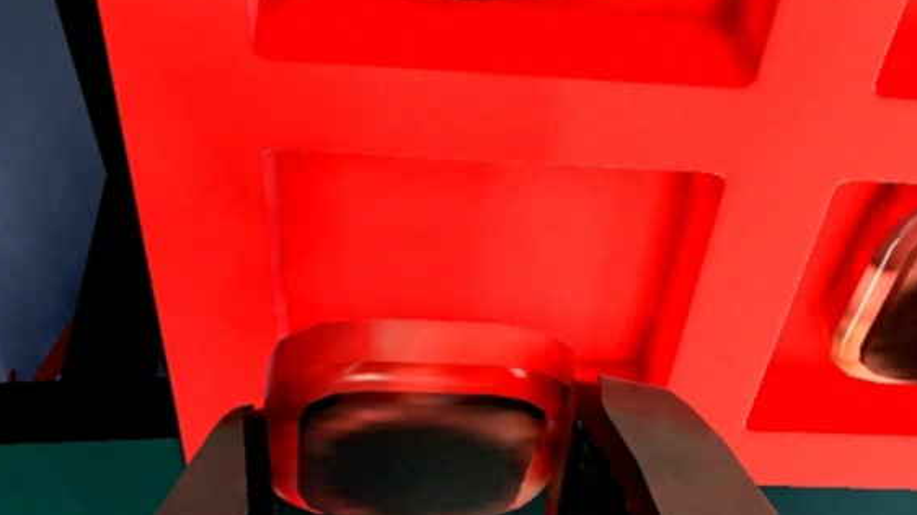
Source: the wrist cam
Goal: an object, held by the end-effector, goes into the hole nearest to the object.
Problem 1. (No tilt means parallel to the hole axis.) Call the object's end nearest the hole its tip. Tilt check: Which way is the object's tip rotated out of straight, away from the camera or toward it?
The tip is rotated 9° toward the camera.
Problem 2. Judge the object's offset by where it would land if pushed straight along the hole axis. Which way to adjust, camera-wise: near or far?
Far.
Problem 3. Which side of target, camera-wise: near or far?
Near.
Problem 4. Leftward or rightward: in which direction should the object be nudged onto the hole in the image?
Rightward
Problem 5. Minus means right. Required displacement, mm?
-7.9 mm
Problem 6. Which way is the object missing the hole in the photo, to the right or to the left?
It's missing it to the left.
